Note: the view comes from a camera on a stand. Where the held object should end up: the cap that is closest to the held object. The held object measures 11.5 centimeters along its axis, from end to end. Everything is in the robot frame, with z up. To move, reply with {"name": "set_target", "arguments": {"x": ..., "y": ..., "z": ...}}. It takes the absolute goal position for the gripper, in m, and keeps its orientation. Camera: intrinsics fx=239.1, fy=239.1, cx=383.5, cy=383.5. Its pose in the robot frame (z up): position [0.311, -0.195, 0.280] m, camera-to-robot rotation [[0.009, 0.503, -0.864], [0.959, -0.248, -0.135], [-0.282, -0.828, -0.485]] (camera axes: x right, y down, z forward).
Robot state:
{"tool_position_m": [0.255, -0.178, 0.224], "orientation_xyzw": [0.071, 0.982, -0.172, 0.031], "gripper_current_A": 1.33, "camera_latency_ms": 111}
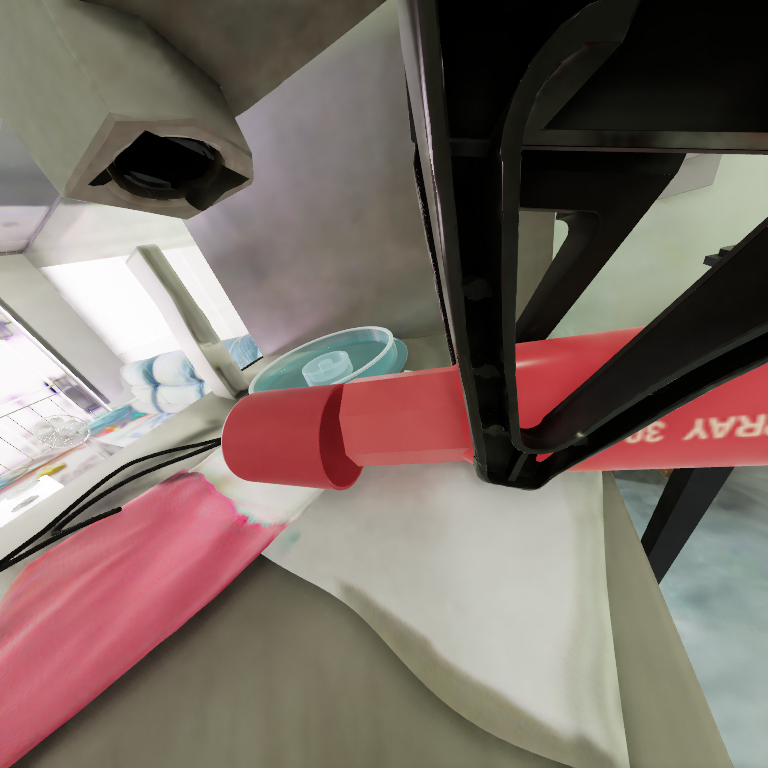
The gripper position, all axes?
[0.255, -0.178, 0.224]
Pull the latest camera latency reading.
111 ms
